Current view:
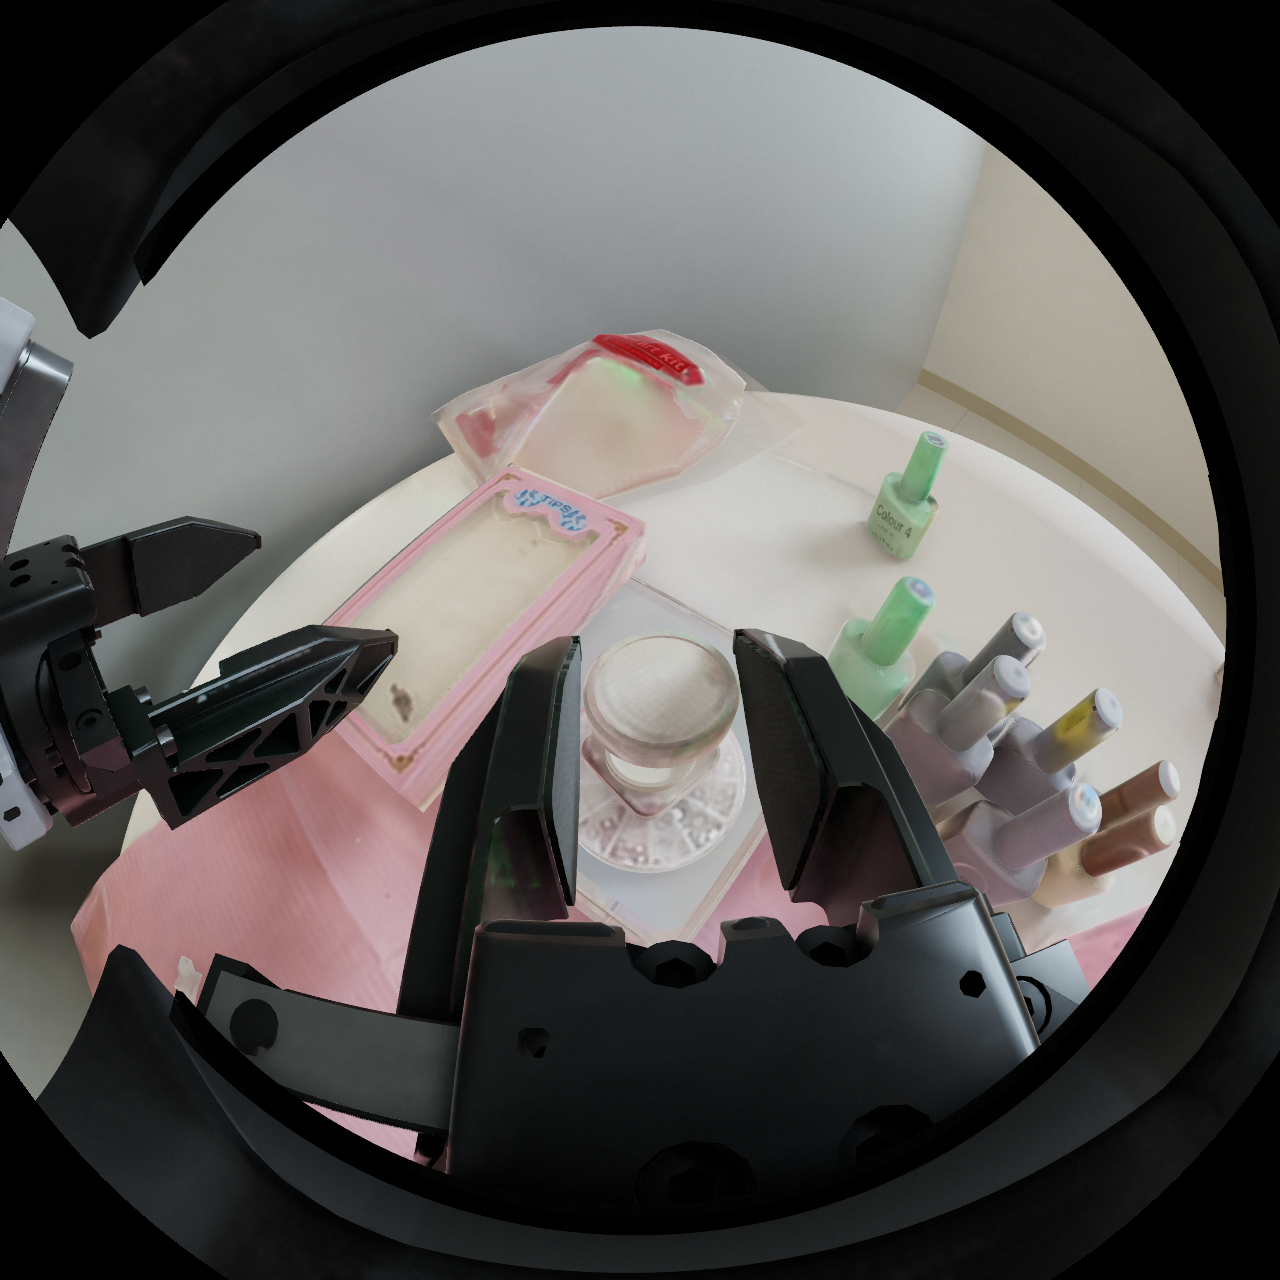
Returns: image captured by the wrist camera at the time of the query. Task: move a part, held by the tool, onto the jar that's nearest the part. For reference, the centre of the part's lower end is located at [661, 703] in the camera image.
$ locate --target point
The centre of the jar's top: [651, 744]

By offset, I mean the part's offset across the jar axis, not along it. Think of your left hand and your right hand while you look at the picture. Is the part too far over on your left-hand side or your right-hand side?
It's too far over on the right-hand side.

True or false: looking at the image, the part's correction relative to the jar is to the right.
False

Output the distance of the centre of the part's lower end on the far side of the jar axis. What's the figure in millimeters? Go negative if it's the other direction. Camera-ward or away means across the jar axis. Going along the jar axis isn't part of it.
-6

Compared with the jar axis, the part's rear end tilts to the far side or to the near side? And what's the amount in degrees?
5.2° to the far side

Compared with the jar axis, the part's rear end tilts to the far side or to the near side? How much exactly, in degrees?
5.2° to the far side
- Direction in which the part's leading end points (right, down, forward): [-0.01, 0.63, 0.77]
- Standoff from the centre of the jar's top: 36 mm
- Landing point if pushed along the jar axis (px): [655, 764]
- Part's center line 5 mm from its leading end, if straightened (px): [662, 692]
